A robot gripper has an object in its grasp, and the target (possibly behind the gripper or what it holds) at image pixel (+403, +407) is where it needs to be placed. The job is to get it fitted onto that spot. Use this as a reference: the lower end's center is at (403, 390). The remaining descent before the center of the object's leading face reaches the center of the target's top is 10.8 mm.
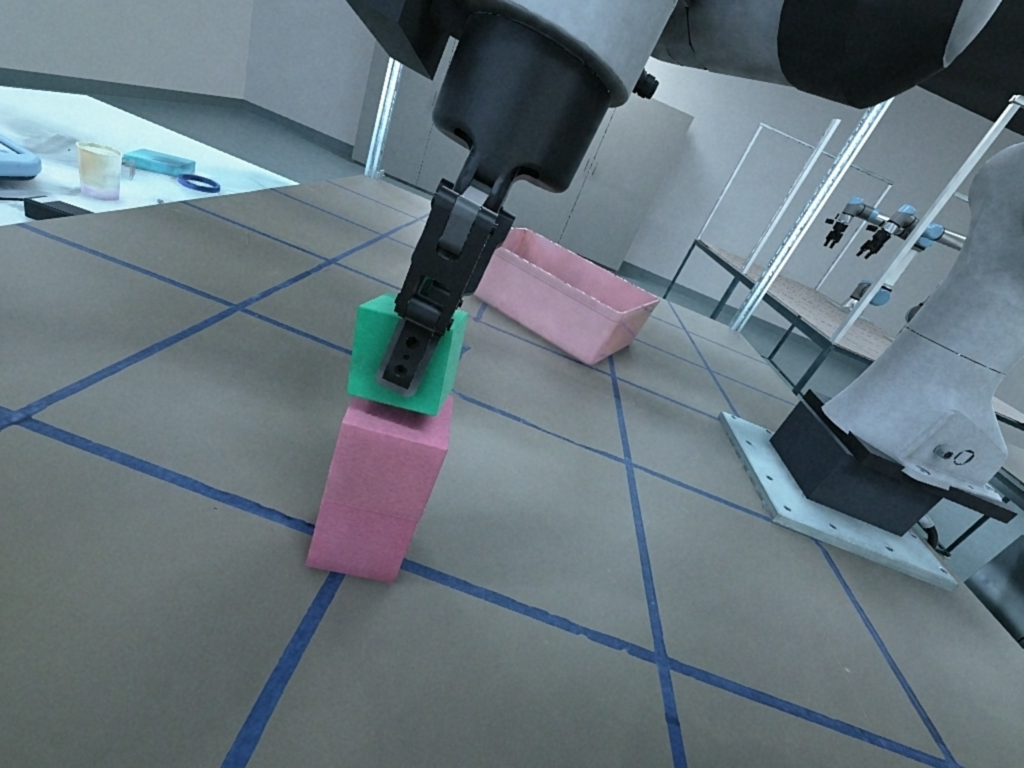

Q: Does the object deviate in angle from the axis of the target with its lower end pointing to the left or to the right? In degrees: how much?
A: 7 degrees right
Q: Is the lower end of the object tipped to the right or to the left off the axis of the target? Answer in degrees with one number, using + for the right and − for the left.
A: 7
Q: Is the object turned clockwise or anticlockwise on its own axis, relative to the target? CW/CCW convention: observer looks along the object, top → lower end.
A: Clockwise
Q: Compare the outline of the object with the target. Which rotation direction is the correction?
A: Counterclockwise
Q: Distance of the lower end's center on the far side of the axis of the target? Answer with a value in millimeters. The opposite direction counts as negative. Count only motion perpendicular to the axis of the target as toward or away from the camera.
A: 0.4
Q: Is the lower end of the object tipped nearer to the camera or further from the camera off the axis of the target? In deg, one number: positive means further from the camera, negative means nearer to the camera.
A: -9
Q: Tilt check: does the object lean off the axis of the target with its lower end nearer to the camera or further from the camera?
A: Nearer
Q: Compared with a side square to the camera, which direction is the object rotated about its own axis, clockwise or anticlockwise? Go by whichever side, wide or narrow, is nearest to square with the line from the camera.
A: Clockwise
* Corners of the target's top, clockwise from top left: (363, 369), (453, 396), (448, 450), (341, 421)
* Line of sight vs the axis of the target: 56 degrees
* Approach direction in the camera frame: [-0.36, 0.82, 0.45]
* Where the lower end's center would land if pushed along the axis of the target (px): (399, 405)
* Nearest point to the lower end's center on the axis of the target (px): (408, 392)
